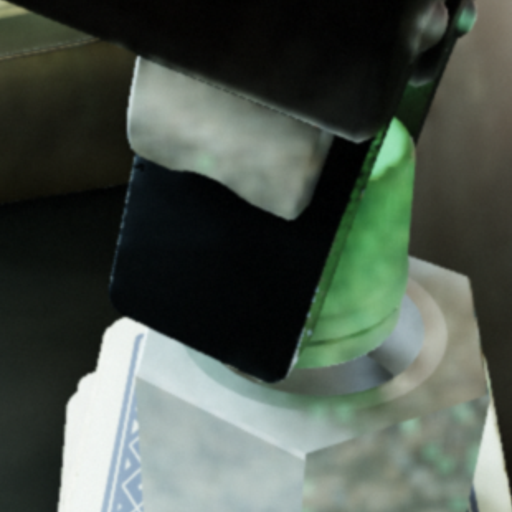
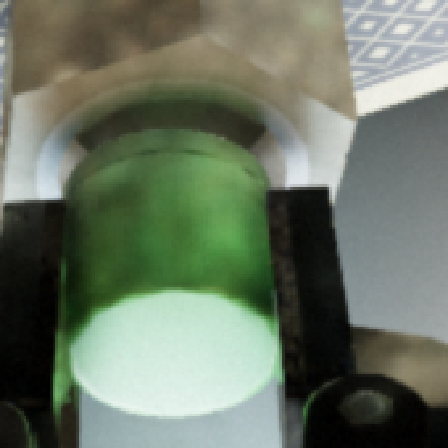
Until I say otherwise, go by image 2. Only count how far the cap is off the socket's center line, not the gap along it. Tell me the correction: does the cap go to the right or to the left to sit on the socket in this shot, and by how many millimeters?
To the right, 0.7 millimeters
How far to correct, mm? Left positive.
-0.7 mm
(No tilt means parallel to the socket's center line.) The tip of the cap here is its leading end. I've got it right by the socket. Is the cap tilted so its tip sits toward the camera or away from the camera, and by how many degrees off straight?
Tip toward the camera, 1.9°
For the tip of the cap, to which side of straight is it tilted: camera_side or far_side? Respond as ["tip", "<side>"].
["tip", "camera_side"]
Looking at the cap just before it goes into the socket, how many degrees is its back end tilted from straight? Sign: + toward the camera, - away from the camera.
-1.9°
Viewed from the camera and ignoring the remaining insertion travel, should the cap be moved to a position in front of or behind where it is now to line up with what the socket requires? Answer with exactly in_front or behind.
in_front
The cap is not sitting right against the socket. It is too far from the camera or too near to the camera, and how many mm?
Too far from the camera, by 2.4 mm.
